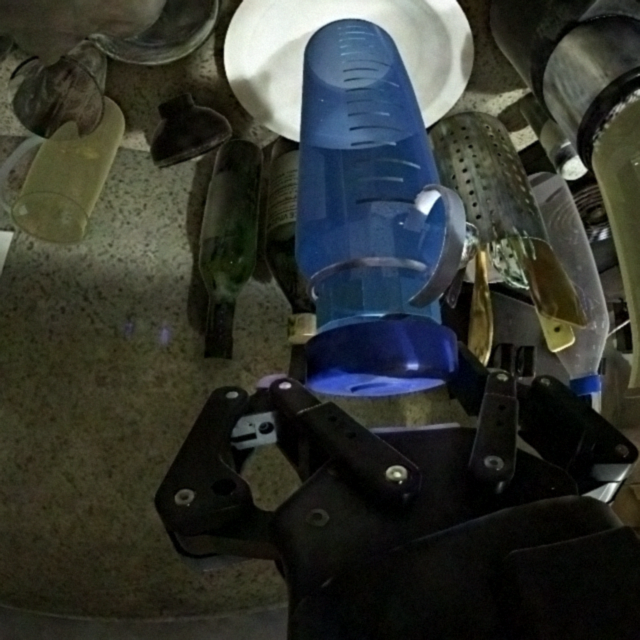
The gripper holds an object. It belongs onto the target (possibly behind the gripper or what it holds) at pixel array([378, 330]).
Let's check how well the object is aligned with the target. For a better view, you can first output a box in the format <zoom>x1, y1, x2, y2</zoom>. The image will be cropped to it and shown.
<zoom>260, 190, 540, 470</zoom>
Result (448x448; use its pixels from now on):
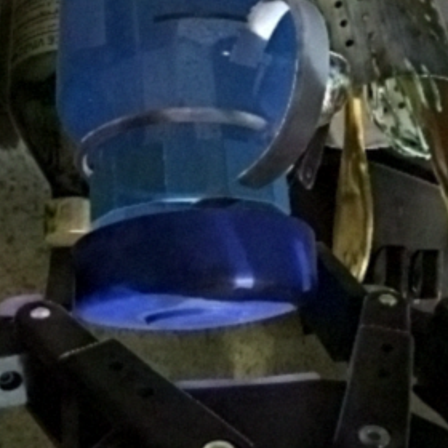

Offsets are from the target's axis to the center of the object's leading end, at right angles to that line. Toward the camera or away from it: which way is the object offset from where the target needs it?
Toward

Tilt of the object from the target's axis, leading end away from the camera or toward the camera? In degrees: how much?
4.7 degrees away

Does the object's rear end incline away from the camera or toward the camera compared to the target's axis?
Toward

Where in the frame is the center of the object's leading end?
(193, 246)

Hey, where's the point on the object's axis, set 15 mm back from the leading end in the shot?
(196, 295)

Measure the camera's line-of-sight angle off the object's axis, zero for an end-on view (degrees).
74.1

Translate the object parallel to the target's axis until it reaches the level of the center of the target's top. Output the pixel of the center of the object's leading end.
(191, 213)
